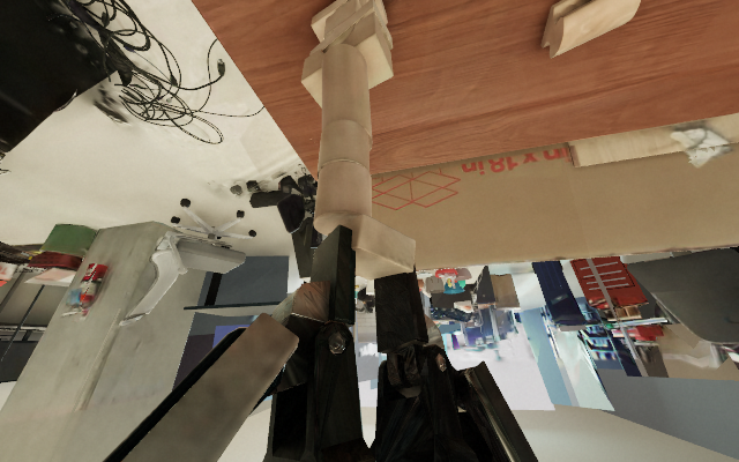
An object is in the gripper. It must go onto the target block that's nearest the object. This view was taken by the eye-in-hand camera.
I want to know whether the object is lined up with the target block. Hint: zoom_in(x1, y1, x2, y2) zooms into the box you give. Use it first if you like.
zoom_in(270, 80, 500, 310)
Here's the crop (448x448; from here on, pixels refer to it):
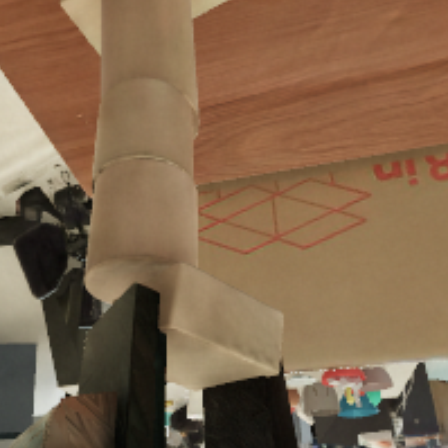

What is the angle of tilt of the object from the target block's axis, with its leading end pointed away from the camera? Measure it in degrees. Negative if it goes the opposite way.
1

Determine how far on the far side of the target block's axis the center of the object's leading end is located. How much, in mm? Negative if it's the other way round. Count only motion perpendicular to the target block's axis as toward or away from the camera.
-6.2

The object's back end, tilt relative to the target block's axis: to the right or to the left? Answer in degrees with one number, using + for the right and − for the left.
-10

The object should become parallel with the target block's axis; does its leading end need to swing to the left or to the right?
Left

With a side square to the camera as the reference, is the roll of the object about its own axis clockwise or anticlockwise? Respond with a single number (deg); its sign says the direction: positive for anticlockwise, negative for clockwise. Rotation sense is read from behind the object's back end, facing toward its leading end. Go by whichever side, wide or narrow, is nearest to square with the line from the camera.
-33
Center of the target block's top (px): [141, 287]
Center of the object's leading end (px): [195, 305]
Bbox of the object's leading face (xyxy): [112, 256, 285, 340]
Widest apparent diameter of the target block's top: 115 px
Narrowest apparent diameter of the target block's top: 52 px
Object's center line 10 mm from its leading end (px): [188, 344]
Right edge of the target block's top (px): [198, 287]
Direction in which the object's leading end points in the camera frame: [0.16, -0.87, 0.46]
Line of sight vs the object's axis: 64 deg

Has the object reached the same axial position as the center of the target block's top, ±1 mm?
No
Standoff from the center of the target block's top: 7.9 mm
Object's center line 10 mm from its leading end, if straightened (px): [196, 345]
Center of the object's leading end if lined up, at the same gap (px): [140, 316]
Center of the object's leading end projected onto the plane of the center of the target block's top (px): [194, 276]
